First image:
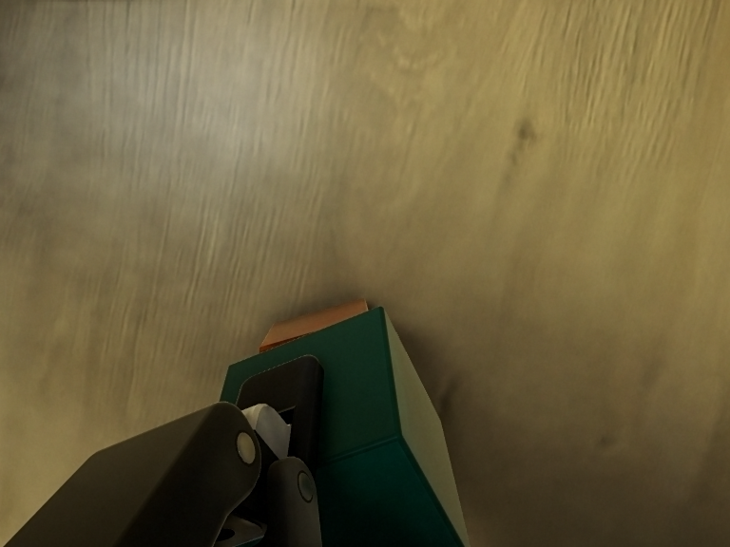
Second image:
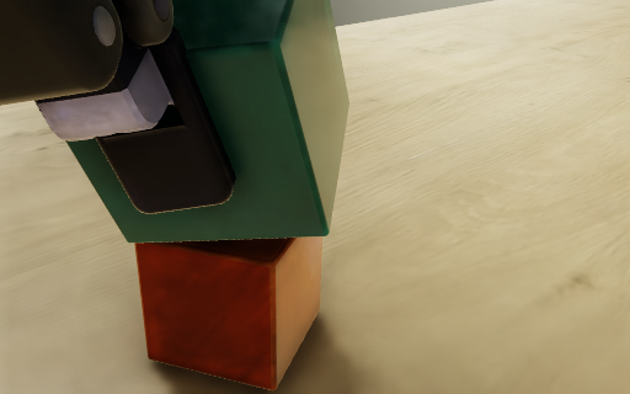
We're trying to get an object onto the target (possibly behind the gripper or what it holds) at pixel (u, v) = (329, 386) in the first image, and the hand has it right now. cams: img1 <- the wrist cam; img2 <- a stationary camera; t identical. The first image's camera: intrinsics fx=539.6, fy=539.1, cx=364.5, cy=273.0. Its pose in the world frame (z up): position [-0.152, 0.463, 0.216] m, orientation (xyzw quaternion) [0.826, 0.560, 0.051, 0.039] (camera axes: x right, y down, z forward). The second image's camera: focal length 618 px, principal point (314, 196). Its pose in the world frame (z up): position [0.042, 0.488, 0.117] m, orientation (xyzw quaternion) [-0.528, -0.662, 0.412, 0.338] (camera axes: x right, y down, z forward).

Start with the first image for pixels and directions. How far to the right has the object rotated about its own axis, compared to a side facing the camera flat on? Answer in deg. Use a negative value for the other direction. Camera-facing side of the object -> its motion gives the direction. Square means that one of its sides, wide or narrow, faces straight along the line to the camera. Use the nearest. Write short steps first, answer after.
Across its leading end, its midline runs from (267, 420) to (414, 366)
Square to the camera, that would run from (257, 394) to (419, 393)
So it's rolled about 25° to the left
=> -25
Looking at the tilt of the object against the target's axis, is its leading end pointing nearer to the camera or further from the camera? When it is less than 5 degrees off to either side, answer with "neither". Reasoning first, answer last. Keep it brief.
Leading end at (339, 394)
50 mm back along its center line: (338, 540)
If it were straight, that would be at (337, 471)
The difference has a component of 77.5 px further from the camera
At about 4.16 px/mm, that's 77.5 / 4.16 = 18.6 mm
Its back end leans asin(18.6 / 50) = 22° that way, so its leading end points nearer to the camera
=> nearer
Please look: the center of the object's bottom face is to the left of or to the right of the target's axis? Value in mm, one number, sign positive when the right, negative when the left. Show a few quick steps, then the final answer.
Leading end at (339, 394), target at (329, 386)
Gap along the axis ≈ 13.4 mm
Pushed straight on, it lands at (339, 380)
Its miss has a component of 9.2 px to the right
Scale that way ≈ 2.97 px/mm
Offset = 9.2 / 2.97 = 3.1 mm
=> 3.1
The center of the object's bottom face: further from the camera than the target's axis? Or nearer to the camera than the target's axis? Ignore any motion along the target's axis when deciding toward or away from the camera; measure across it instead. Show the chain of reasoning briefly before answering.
The first image: leading end at (339, 394), target at (329, 386)
The second image: leading end at (246, 169), target at (234, 214)
Let g be the gap along the axis, d the offset away from the first image's camera, and s the offset to the right in the first image
s ≈ 3.1 mm
In the first image it looks 2.1 mm out along the axis: 0.32 g + 0.95 d - 0.02 s = 2.1
In the second image it looks 11.7 mm out along the axis: 0.89 g - 0.32 d - 0.32 s = 11.7
Solving: g = 13.4 mm, d = -2.3 mm
=> nearer
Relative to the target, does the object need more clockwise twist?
Yes.
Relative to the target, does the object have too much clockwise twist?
No.
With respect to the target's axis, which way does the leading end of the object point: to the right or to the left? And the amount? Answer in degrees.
1 degree left
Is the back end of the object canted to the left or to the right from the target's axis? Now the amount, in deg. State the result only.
1 degree right
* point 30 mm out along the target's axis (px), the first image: (327, 421)
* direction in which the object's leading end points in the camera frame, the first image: [-0.04, -0.48, 0.87]
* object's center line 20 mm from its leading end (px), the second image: (224, 107)
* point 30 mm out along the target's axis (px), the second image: (228, 107)
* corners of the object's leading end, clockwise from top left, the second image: (183, 117), (350, 103), (330, 238), (126, 245)
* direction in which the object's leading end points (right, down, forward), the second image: [0.19, 0.70, 0.68]
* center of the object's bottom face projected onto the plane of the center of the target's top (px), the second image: (248, 215)
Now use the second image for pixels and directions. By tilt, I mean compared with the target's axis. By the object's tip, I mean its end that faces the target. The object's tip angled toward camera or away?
away
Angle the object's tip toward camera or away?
toward
